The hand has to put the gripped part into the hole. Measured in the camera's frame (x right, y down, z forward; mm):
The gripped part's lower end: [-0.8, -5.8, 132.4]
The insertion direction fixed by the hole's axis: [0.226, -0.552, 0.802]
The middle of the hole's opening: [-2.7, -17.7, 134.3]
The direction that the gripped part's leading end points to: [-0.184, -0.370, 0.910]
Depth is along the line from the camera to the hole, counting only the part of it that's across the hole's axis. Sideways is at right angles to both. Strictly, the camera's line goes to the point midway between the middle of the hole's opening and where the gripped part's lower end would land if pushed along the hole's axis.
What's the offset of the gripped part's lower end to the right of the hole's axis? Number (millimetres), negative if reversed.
+7
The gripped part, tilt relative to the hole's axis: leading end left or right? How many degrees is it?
Left, 16.4°
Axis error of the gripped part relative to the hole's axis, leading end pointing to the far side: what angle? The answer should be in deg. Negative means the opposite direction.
+21.4
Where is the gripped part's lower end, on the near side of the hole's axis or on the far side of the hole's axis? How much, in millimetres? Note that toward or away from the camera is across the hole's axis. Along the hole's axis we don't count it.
Far side, 7 mm
